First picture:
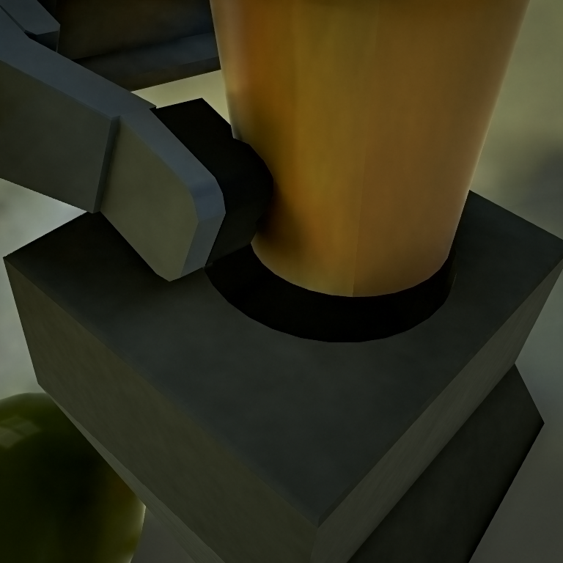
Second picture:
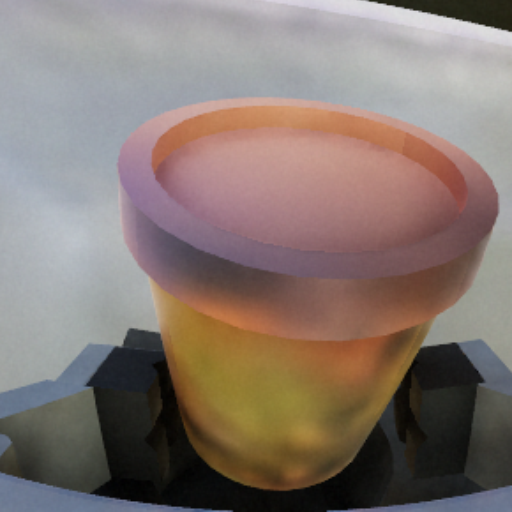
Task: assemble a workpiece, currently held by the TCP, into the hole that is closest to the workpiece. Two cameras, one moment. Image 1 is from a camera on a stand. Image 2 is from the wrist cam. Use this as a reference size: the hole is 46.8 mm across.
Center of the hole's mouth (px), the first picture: (328, 242)
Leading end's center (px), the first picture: (349, 231)
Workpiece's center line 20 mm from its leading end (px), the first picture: (357, 126)
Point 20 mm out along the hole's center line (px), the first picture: (343, 150)
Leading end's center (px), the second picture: (275, 413)
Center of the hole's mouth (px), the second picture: (270, 446)
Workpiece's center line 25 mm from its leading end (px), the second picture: (288, 324)
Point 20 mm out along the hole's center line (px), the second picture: (282, 374)
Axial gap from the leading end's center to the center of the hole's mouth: 5.5 mm
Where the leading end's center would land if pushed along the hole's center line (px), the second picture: (272, 431)
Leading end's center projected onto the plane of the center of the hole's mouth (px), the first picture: (344, 254)

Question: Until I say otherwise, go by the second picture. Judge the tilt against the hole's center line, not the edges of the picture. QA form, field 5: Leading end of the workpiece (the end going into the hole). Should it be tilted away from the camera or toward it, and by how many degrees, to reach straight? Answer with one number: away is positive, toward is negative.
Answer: -7°

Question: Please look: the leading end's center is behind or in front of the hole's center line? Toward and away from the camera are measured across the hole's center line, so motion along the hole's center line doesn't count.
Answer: Behind

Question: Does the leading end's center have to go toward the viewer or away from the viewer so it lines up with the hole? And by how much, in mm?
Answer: 4.2 mm toward

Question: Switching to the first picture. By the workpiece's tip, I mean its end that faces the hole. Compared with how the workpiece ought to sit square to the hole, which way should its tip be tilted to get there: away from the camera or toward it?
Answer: Away from the camera

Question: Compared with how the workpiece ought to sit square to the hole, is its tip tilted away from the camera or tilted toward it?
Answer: Toward it
